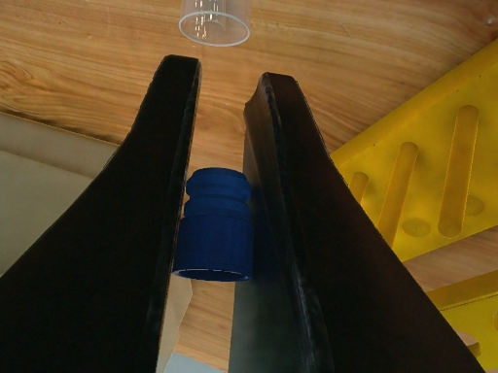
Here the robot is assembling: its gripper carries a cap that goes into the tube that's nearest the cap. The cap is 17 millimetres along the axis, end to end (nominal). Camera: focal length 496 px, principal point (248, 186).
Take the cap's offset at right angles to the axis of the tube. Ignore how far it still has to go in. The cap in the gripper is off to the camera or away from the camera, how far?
Away from the camera, 3.9 mm.

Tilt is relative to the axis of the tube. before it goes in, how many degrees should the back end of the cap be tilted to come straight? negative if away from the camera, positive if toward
-10°

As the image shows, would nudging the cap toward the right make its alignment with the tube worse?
Yes

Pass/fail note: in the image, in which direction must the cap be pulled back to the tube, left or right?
Left
